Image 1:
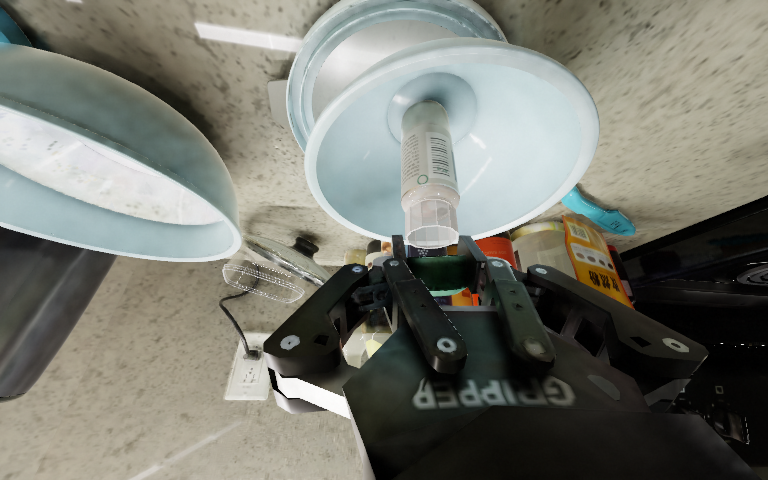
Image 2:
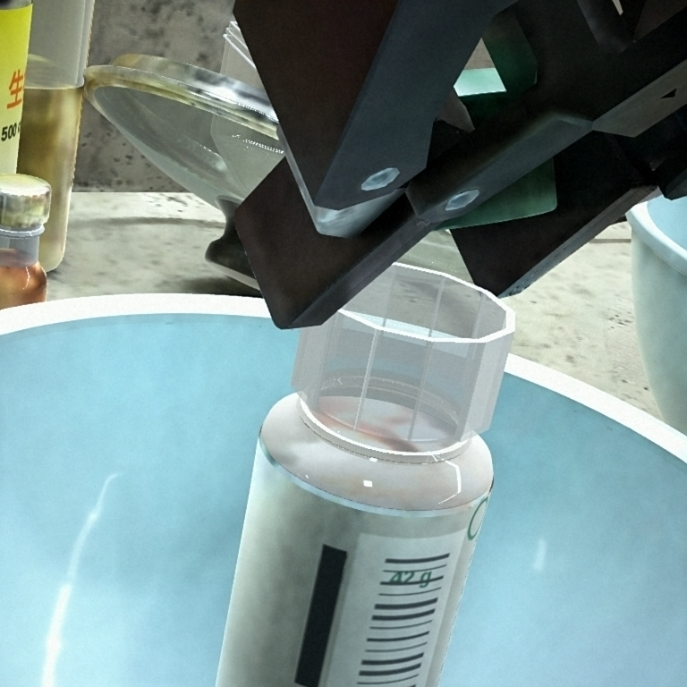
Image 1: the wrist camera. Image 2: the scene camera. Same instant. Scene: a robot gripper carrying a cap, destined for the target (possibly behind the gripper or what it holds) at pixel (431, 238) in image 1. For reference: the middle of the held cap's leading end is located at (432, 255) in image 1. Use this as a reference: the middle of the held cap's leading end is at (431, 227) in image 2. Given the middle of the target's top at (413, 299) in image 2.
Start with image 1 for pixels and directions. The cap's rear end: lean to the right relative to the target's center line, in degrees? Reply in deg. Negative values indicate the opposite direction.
0.8
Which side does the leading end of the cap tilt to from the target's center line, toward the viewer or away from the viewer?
toward
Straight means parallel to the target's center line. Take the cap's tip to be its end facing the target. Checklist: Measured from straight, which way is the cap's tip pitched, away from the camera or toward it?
The tip is pitched 22.4° toward the camera.
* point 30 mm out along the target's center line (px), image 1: (434, 282)
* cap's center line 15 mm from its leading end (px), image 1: (434, 279)
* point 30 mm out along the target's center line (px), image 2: (453, 119)
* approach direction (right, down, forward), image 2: [-0.19, 0.91, 0.38]
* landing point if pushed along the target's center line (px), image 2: (414, 299)
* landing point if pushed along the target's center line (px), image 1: (431, 237)
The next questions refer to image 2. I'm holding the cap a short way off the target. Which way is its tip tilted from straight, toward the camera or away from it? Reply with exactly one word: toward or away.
toward
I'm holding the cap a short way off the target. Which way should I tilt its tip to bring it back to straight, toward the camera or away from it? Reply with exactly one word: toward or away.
away
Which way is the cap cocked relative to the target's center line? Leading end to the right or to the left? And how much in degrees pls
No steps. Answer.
right, 19.3°
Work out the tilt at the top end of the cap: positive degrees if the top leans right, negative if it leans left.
-19.3°
